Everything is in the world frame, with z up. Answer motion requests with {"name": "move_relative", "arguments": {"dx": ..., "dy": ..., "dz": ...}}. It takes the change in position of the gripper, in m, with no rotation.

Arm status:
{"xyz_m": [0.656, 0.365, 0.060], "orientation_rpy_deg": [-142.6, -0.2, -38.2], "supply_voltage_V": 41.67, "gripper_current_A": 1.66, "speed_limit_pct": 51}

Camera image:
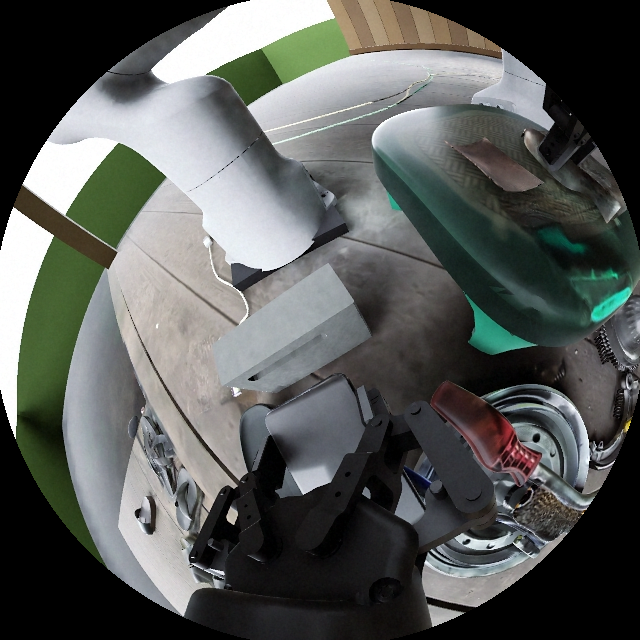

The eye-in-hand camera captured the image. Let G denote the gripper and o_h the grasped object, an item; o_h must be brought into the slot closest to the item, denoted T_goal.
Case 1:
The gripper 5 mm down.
{"name": "move_relative", "arguments": {"dx": 0.000, "dy": 0.000, "dz": -0.005}}
